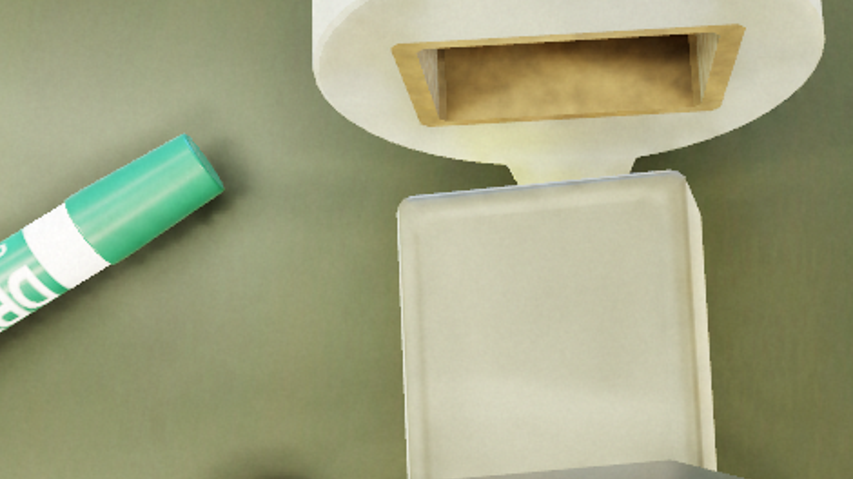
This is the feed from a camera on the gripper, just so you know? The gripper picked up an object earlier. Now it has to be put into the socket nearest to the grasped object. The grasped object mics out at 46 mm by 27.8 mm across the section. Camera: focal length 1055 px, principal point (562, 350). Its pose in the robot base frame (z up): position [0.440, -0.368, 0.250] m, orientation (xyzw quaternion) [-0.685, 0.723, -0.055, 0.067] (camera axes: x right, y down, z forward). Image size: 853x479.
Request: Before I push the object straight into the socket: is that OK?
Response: No. Swing the object's tail end 5.7° toward the viewer, pivoting on its leading end. Turn it 11.2° clockwise, as seen from its tail end. Shift the object 3.5 mm to the right and 2.6 mm toward the viewer. Then guide it straight in.
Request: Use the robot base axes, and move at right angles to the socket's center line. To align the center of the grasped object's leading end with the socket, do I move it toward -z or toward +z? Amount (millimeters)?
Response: +z, 2.6 mm
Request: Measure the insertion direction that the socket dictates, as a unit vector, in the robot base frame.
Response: [1.00, 0.00, 0.00]
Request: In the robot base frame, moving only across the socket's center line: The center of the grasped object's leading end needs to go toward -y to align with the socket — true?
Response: Yes
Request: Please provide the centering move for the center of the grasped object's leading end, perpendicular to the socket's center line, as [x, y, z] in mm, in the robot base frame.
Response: [0.0, -3.5, 2.6]
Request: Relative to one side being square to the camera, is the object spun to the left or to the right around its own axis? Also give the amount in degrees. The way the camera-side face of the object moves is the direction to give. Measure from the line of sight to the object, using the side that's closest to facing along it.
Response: Left, 11.8°
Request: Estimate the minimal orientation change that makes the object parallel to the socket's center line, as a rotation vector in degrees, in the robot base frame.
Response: [0, 6, 0]
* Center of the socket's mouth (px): (569, 80)
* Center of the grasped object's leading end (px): (554, 199)
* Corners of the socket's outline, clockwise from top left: (415, 49), (721, 31), (700, 106), (440, 121)
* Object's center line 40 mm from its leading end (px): (567, 441)
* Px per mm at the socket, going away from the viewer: 2.5
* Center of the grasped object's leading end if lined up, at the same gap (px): (575, 193)
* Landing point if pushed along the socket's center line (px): (548, 87)
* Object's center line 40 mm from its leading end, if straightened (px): (567, 440)
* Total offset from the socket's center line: 4.3 mm
